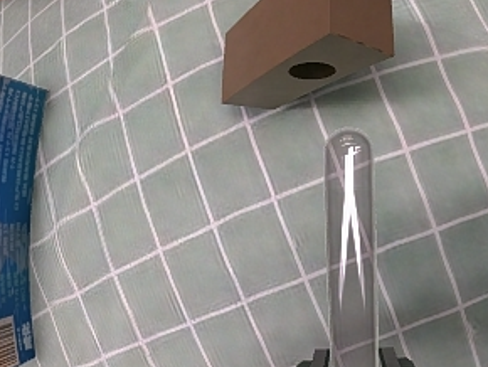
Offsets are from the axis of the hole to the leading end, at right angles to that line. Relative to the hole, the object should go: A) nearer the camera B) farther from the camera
B
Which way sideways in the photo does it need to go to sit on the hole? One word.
left
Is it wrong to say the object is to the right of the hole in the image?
No
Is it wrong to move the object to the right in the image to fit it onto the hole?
Yes
